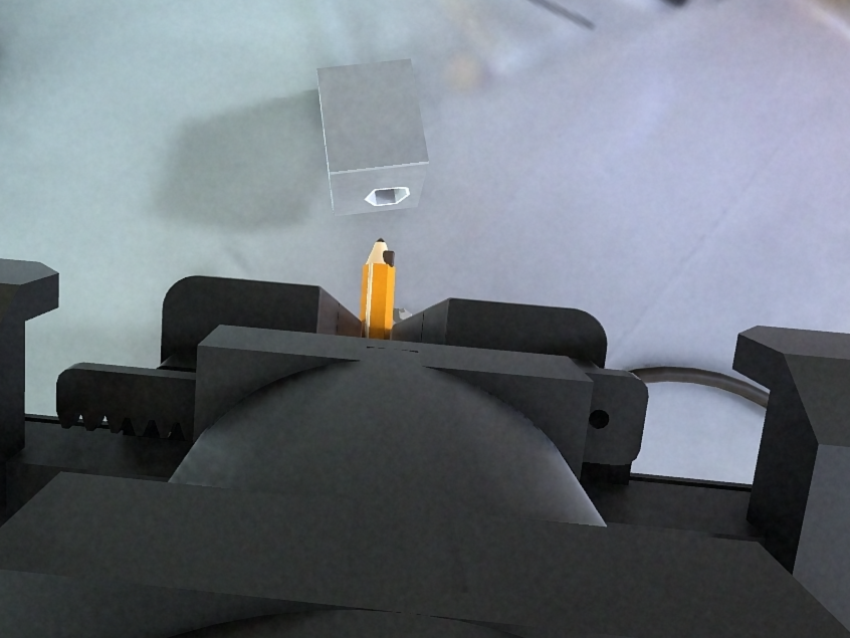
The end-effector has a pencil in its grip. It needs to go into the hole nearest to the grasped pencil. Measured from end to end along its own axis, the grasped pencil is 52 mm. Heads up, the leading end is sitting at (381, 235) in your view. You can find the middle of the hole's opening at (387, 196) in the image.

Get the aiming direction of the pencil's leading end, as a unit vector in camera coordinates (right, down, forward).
[0.07, -0.97, 0.22]

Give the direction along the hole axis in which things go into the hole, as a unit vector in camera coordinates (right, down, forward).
[-0.12, -0.94, 0.31]

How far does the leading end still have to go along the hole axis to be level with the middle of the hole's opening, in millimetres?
15.0 mm

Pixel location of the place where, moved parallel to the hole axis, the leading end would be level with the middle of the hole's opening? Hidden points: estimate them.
(374, 192)

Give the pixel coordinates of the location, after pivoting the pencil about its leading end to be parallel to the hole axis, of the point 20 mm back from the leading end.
(389, 296)

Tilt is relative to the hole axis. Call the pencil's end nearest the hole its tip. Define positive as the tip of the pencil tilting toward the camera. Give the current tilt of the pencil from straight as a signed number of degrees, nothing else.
4

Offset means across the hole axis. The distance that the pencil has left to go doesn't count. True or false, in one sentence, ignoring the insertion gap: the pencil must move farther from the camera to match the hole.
True, it must move farther from the camera.

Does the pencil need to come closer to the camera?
No.
